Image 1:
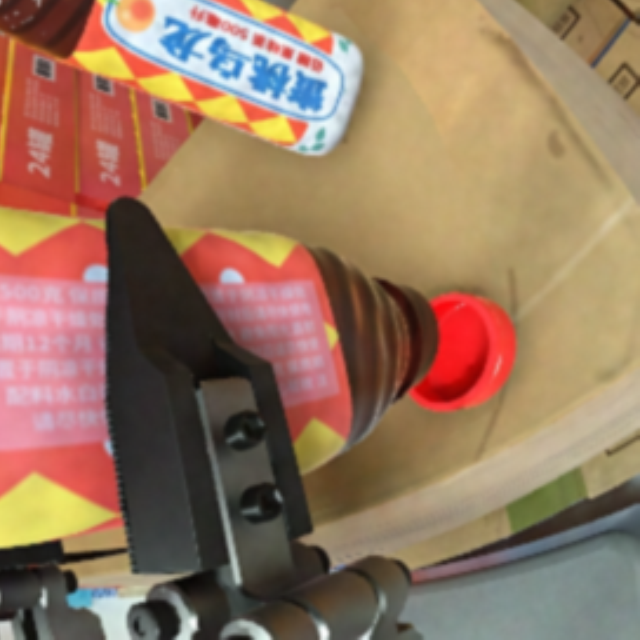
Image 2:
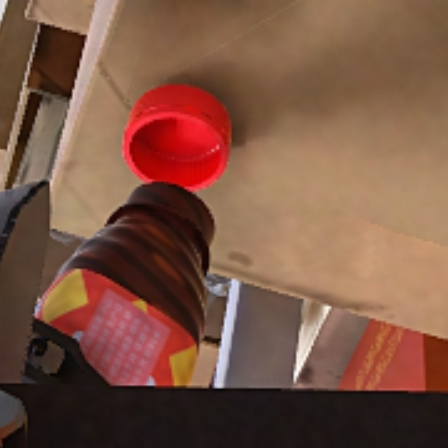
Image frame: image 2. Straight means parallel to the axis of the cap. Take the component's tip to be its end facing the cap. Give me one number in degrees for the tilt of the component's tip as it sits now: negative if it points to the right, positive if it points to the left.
-11.9°
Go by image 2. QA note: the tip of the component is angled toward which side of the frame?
Right
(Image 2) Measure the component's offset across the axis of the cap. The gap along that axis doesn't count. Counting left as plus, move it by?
2 mm
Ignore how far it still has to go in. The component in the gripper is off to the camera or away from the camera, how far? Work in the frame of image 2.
Away from the camera, 2 mm.
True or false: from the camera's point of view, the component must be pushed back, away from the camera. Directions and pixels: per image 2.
False
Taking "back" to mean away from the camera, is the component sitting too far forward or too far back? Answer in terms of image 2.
too far back
